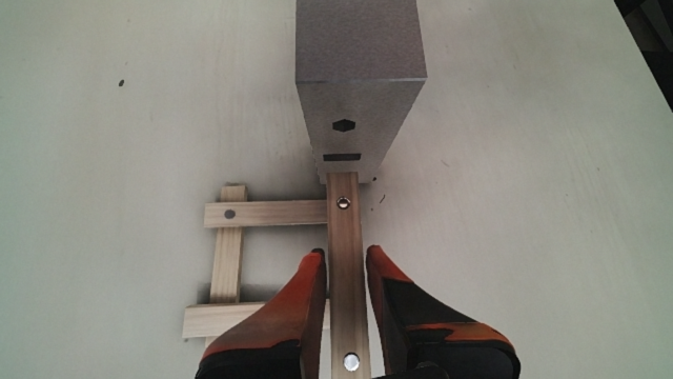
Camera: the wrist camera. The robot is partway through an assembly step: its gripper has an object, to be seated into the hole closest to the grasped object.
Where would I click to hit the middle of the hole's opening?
[342, 157]
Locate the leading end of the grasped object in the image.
[341, 174]
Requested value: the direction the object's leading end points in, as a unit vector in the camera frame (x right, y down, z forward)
[-0.04, -0.96, 0.27]
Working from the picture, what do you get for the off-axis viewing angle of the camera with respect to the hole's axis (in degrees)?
68
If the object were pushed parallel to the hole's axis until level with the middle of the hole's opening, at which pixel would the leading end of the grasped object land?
[341, 159]
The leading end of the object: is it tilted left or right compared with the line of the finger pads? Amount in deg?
0°
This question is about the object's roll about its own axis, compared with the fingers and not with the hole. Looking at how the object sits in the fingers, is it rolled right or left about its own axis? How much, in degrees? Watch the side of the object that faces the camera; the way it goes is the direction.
2° right
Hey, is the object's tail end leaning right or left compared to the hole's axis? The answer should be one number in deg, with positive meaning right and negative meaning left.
0
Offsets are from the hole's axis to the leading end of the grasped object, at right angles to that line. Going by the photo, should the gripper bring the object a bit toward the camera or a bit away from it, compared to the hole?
A bit toward the camera, 3 mm.
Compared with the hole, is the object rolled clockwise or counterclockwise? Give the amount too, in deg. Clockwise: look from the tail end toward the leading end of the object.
0°
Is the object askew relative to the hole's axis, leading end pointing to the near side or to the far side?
Far side
